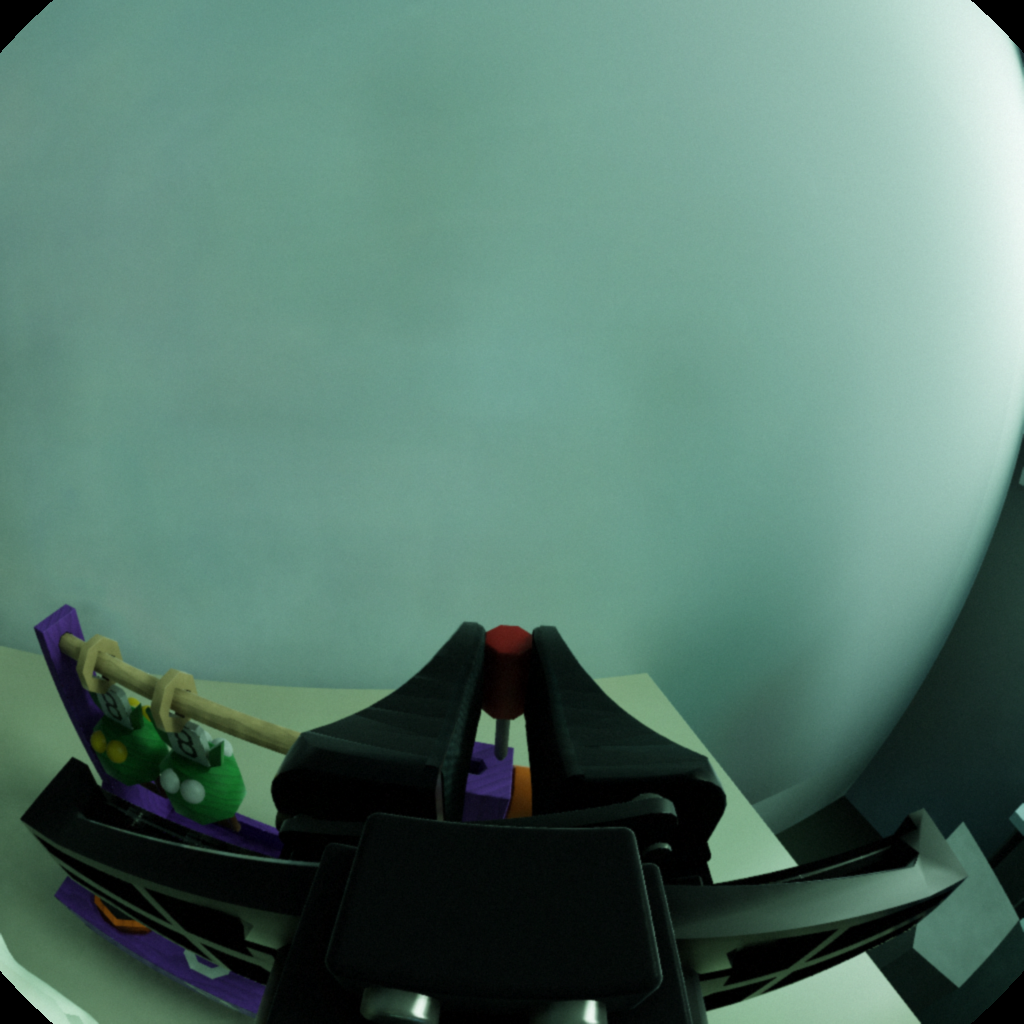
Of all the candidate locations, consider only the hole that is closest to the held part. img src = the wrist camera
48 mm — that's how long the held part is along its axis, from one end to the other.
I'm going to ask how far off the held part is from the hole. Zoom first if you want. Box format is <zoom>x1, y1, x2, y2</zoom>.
<zoom>450, 680, 550, 780</zoom>
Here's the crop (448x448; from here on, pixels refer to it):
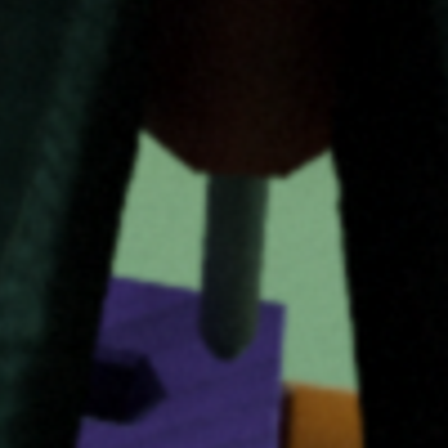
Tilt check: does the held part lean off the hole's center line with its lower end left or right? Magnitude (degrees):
Right, 7 degrees
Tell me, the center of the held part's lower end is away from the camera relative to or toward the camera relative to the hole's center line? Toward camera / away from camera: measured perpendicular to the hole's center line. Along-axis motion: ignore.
Away
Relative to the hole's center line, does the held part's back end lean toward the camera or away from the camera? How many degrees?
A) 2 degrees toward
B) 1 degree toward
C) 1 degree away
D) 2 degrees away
A
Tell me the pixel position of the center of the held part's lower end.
[226, 351]
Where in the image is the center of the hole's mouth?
[109, 384]
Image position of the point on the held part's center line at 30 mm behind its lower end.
[247, 45]
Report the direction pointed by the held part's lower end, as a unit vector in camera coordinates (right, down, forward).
[-0.06, 0.93, 0.36]
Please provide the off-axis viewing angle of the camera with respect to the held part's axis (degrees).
39 degrees
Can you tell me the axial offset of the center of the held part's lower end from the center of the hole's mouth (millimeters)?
3.5 mm
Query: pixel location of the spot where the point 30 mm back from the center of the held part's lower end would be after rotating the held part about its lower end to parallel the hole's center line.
[305, 43]
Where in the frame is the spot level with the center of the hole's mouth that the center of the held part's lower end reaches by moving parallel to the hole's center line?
[218, 382]
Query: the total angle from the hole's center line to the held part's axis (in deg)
7 degrees
